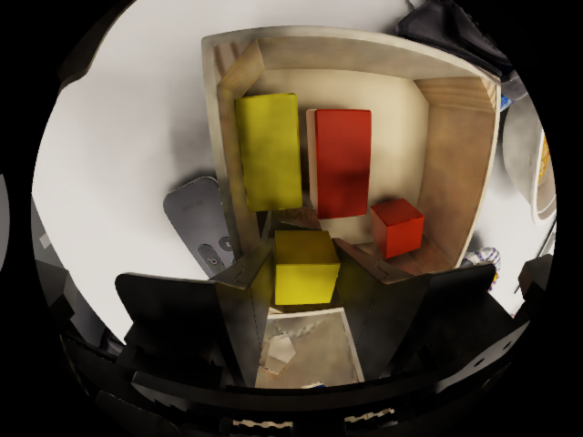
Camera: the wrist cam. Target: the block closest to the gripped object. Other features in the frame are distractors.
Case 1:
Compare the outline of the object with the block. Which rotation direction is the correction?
Clockwise

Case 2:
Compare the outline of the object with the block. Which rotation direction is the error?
Counterclockwise

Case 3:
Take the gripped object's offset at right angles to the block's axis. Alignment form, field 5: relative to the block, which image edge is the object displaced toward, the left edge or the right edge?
Right edge

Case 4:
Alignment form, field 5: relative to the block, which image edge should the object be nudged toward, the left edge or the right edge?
Left edge

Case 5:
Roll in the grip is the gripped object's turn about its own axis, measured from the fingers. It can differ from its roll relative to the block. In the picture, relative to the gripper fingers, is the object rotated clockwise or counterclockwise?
It's rotated clockwise.

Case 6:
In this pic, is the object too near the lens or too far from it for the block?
Too far
